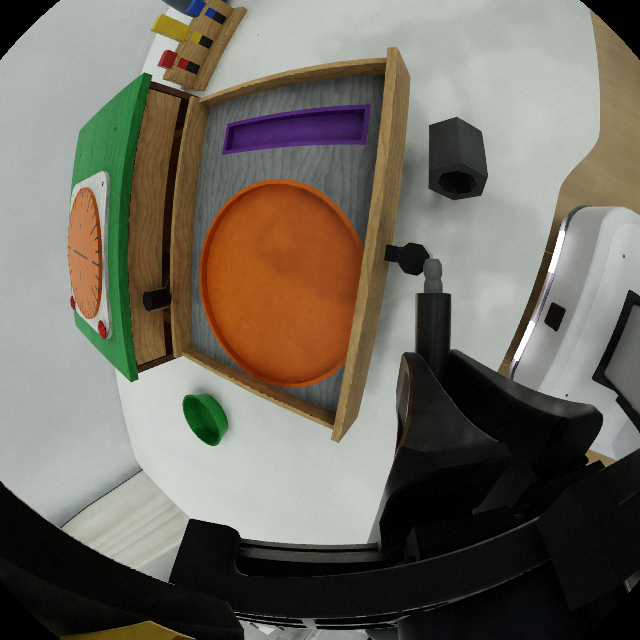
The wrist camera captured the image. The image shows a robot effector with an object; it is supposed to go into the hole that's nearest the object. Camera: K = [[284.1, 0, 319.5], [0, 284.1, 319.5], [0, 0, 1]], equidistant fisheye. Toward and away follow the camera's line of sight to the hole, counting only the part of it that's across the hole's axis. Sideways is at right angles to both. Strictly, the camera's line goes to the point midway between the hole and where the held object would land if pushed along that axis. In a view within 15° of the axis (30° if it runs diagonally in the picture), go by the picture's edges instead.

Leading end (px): (432, 259)
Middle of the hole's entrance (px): (457, 183)
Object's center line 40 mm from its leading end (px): (432, 356)
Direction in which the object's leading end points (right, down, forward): [0.00, -1.00, -0.05]
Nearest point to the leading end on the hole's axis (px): (456, 265)
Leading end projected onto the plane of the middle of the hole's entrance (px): (435, 177)
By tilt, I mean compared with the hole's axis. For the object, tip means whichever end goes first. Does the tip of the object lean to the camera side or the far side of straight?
It leans to the camera side, by 12.9°.
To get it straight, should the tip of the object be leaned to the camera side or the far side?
Lean it 12.9° to the far side.
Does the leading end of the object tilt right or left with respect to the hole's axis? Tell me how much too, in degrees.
Left, 6.0°
